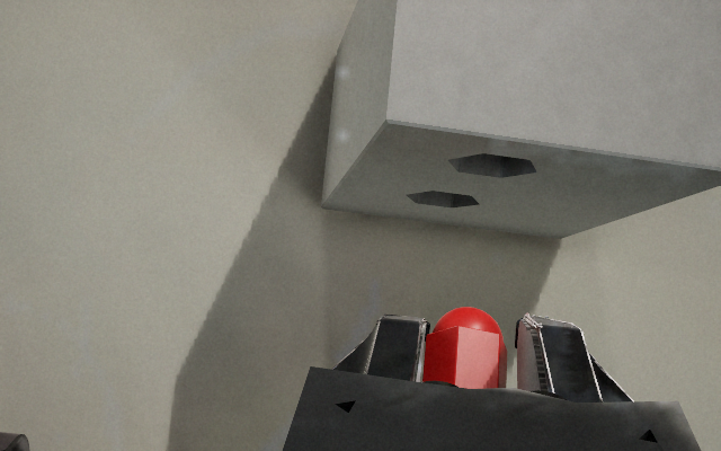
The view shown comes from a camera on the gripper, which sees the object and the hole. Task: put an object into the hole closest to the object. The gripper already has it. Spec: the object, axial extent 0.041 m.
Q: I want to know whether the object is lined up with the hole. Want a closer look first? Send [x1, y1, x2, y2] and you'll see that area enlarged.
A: [270, 41, 680, 451]
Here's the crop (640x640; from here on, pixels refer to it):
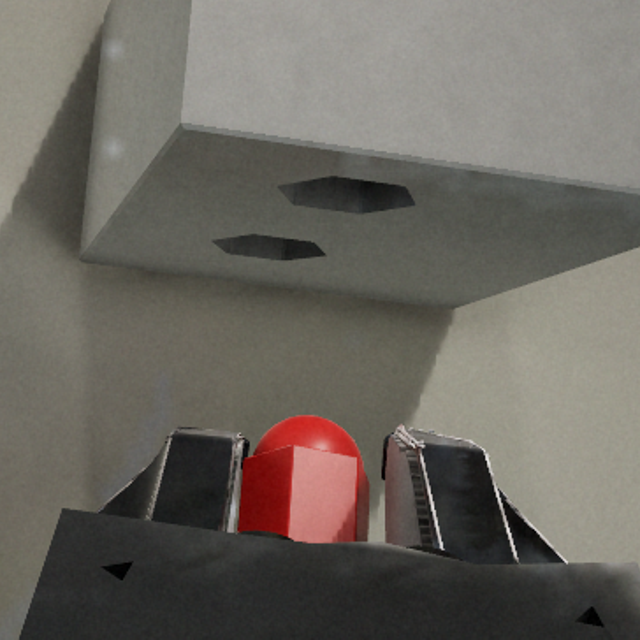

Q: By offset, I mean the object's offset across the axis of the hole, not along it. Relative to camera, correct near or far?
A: Far

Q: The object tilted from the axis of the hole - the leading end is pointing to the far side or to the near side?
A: far side

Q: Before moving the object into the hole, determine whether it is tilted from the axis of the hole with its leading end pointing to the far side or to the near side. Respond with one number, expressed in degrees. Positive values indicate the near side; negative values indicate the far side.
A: -20

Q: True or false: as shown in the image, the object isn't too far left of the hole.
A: False

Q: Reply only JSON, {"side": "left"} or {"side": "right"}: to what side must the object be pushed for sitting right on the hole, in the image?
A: {"side": "right"}
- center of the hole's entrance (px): x=347, y=195
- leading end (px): x=309, y=420
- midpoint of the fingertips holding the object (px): x=307, y=436
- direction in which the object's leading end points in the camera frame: [0.12, -0.86, 0.50]
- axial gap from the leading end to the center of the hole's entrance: 30 mm
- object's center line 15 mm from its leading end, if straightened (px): x=300, y=543
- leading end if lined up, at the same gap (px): x=330, y=425
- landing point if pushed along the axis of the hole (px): x=327, y=183
